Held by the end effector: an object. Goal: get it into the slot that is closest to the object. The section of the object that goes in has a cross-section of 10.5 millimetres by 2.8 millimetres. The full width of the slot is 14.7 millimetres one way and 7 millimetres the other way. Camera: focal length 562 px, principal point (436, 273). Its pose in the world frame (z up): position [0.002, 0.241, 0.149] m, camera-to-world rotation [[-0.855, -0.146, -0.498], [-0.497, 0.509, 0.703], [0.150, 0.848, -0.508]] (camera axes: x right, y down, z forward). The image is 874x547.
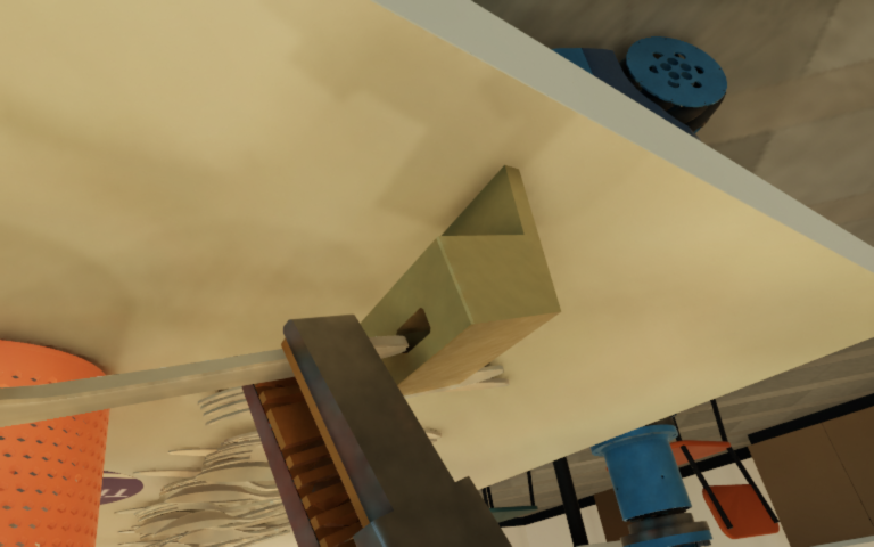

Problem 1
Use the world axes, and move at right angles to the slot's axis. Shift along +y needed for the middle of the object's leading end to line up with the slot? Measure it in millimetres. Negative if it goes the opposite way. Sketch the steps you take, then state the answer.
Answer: Move toward the bottom of the picture ≈ -2.8 mm, along [-0.21, 0.36, 0.91]
Move to the far side ≈ -0.7 mm, along [0.08, 0.93, -0.35]
y: -2.8 × 0.36 + -0.7 × 0.93 = -1.7 mm
So: -1.7
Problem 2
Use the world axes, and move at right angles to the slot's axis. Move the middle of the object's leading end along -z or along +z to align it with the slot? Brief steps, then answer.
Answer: Move toward the bottom of the picture ≈ -2.8 mm, along [-0.21, 0.36, 0.91]
Move to the far side ≈ -0.7 mm, along [0.08, 0.93, -0.35]
z: -2.8 × 0.91 + -0.7 × -0.35 = -2.3 mm
So: -z
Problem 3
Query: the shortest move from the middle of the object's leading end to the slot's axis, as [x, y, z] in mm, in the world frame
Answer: [0.5, -1.6, -2.3]
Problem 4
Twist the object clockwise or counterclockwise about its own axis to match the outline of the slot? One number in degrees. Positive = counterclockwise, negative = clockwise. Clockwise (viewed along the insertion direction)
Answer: -2
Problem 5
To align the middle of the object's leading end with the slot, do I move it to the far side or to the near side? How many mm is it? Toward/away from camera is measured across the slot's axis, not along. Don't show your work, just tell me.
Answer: Near side, 0.7 mm
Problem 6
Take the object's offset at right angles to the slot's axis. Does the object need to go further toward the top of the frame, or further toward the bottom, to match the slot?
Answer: Further toward the top
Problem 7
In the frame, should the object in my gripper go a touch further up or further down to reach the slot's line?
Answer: up
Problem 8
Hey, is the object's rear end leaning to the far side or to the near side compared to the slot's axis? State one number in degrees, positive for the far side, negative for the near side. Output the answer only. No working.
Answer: -12
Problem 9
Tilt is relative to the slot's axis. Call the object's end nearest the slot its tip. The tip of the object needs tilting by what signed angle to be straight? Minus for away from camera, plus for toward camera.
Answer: +12°
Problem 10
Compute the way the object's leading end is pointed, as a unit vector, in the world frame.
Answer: [-0.94, 0.19, -0.30]
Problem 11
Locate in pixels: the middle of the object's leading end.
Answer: (405, 344)
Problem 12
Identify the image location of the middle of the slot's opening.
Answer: (412, 331)
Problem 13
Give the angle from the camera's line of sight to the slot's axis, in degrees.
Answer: 56°
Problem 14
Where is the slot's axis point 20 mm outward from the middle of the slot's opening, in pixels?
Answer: (340, 341)
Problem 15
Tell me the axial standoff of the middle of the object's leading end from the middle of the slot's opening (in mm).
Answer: 2.2 mm
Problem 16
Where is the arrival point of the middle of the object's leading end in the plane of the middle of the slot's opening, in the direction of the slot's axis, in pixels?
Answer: (412, 343)
